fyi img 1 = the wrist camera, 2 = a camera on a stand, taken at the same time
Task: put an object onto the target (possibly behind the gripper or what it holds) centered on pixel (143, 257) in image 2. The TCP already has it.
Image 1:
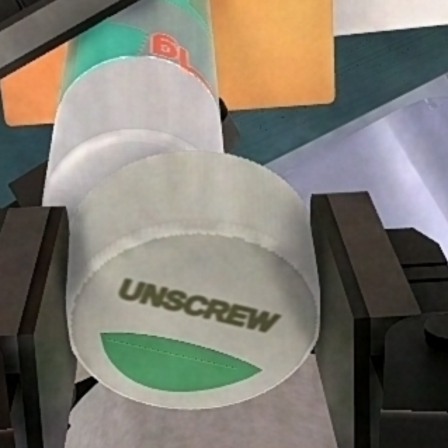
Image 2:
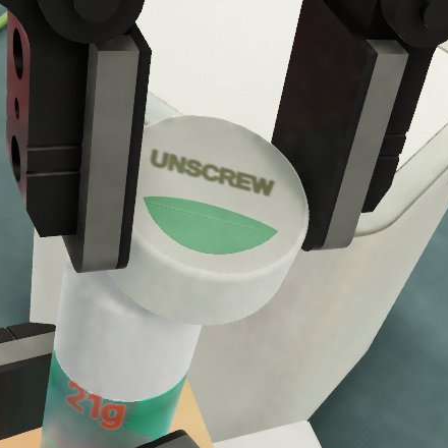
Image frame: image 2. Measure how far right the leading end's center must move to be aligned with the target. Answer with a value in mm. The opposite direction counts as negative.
-7
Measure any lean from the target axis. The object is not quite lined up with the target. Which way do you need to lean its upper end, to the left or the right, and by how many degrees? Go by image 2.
To the left, 5°
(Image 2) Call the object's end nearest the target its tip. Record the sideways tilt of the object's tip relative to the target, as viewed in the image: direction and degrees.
Left, 5°
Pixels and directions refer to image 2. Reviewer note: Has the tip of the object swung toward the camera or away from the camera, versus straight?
The tip has swung 9° away from the camera.
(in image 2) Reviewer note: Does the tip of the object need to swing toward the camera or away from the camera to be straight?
The tip needs to swing 9° toward the camera.
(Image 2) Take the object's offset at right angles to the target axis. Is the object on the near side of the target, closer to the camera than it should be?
No
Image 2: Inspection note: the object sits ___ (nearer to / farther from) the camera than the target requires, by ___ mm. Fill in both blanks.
Farther from, 1 mm
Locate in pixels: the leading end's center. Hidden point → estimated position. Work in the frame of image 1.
(191, 247)
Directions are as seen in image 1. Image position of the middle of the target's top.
(135, 216)
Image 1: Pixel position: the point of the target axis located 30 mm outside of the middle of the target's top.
(129, 357)
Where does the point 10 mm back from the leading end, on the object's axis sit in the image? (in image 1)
(193, 302)
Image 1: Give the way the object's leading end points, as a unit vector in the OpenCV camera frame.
[-0.04, -0.60, 0.80]
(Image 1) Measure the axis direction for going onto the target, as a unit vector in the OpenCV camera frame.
[-0.03, -0.45, 0.89]
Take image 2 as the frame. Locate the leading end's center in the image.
(193, 240)
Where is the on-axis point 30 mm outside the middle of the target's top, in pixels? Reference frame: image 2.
(173, 117)
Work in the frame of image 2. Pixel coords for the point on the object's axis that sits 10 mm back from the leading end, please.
(208, 206)
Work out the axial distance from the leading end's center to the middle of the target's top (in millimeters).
5 mm
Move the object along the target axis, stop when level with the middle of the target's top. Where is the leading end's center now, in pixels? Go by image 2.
(188, 261)
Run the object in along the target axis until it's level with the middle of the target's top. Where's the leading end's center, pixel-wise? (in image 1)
(190, 226)
